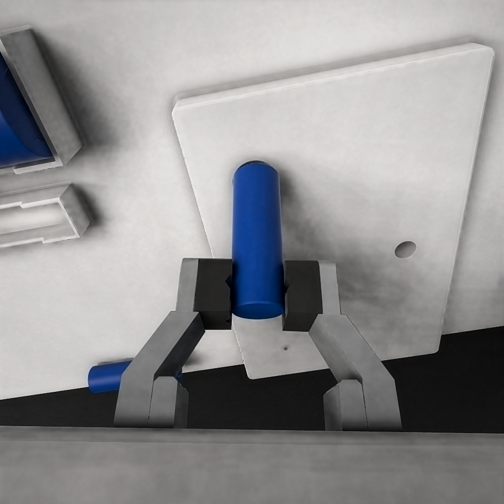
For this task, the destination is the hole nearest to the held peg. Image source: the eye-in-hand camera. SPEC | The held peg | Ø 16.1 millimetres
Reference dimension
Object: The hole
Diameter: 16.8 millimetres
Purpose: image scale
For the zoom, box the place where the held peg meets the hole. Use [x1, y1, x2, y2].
[80, 80, 330, 330]
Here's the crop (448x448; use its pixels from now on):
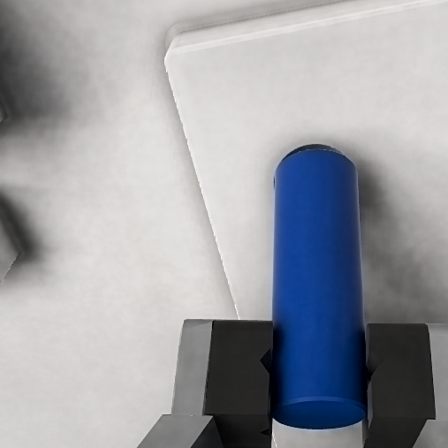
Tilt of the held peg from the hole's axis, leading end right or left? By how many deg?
Right, 5°
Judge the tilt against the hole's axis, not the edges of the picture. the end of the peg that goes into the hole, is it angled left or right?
right
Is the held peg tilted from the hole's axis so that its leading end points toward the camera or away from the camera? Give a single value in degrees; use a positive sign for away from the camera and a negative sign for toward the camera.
-27
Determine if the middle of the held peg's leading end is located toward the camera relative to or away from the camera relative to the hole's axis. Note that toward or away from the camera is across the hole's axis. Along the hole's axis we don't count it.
Toward
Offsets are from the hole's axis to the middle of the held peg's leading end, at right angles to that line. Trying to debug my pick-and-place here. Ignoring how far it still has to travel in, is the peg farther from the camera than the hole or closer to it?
Closer
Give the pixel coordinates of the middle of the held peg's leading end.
[316, 174]
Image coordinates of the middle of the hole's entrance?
[315, 183]
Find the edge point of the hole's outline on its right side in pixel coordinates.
[355, 178]
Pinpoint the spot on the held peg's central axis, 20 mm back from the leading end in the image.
[317, 262]
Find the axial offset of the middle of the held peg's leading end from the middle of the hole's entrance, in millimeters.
6.3 mm
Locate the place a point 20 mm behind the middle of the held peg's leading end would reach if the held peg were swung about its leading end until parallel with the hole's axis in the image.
[322, 223]
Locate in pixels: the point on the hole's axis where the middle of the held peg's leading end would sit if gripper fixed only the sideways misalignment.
[316, 197]
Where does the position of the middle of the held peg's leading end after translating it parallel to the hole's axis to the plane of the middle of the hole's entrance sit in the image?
[314, 161]
